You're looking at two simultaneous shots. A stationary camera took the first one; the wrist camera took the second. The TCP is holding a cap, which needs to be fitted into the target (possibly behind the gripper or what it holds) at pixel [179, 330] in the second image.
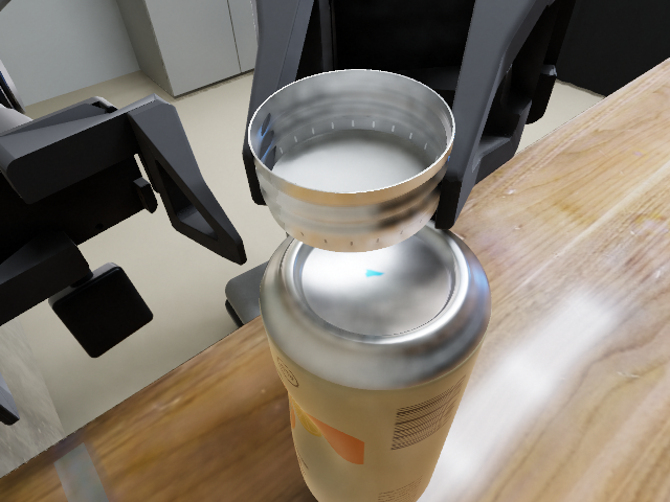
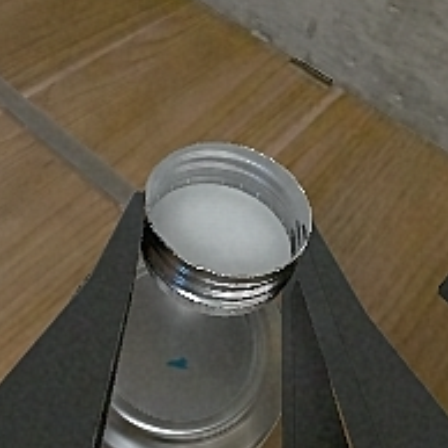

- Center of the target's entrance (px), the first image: [374, 265]
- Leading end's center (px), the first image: [352, 189]
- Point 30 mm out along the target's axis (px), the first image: [379, 177]
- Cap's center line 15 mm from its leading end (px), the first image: [350, 131]
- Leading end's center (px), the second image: [215, 247]
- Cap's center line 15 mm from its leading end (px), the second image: [227, 207]
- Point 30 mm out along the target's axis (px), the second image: [194, 274]
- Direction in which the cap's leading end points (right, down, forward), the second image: [-0.16, 0.77, 0.62]
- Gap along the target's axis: 31 mm
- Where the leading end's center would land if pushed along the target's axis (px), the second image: [197, 308]
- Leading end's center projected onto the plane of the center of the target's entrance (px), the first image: [353, 281]
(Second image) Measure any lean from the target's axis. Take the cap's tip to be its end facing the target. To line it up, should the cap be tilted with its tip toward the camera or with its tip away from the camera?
Tilt it 4.5° with its tip away from the camera.
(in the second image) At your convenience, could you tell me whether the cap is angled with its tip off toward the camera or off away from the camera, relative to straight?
Toward
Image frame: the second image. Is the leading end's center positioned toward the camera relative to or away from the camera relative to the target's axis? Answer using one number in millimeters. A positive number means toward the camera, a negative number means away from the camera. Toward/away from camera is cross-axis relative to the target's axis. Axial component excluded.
-8
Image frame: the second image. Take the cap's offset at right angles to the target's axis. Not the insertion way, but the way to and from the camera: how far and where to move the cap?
8 mm closer to the camera
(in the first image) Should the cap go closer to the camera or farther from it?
Farther
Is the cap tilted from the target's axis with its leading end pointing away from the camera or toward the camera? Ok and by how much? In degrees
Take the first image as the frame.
Away, 4.3 deg
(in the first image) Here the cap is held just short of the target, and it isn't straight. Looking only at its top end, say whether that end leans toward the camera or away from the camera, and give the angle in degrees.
Toward the camera, 4.3°
